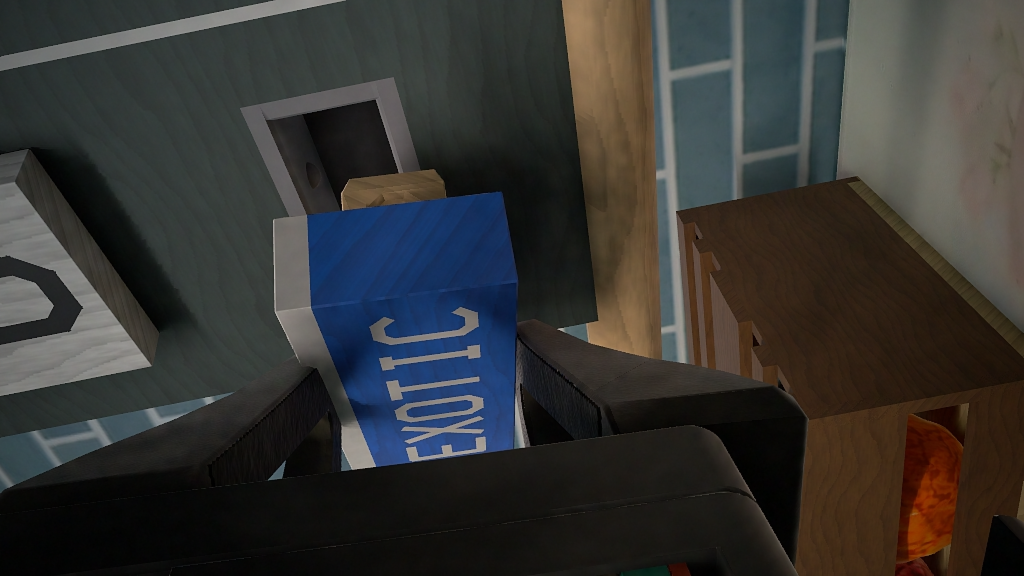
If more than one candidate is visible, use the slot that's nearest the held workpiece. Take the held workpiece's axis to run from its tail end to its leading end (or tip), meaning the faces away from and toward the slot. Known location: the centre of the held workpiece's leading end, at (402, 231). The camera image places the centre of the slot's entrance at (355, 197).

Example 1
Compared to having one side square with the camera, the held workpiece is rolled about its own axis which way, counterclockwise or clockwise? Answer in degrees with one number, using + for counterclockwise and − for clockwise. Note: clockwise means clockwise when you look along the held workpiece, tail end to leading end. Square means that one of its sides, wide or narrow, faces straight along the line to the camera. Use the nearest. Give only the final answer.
3
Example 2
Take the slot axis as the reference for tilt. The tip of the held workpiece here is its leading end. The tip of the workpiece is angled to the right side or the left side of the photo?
It is angled to the left side.
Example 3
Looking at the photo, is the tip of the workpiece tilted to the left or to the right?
To the left.
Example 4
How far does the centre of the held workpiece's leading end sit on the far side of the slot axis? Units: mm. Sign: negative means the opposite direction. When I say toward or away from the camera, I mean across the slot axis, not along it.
2.7
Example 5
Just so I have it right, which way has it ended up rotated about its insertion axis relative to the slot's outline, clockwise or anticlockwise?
Clockwise
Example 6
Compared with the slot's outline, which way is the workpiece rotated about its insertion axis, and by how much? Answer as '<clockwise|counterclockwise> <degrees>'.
clockwise 7
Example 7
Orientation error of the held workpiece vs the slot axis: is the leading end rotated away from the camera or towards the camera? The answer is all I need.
Towards
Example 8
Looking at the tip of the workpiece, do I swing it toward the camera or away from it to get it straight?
Away
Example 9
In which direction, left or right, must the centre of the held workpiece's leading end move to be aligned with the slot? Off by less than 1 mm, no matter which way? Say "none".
Left
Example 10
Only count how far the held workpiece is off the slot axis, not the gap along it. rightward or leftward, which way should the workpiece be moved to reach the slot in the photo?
leftward
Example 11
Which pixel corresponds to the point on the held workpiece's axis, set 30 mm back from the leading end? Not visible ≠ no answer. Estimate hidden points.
(417, 368)
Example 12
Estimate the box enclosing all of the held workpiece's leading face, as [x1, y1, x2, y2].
[345, 166, 449, 285]
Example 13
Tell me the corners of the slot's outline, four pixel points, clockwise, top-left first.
(268, 121), (377, 99), (428, 260), (337, 278)
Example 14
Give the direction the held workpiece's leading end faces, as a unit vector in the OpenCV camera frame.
[-0.15, -0.86, 0.49]
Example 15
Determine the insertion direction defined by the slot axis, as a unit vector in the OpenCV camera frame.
[-0.13, -0.72, 0.68]
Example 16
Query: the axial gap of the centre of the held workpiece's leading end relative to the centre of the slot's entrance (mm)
7.4 mm
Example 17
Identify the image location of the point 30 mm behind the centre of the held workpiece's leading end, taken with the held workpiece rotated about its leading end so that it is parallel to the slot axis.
(410, 347)
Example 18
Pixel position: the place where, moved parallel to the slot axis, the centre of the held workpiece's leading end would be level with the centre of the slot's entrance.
(401, 206)
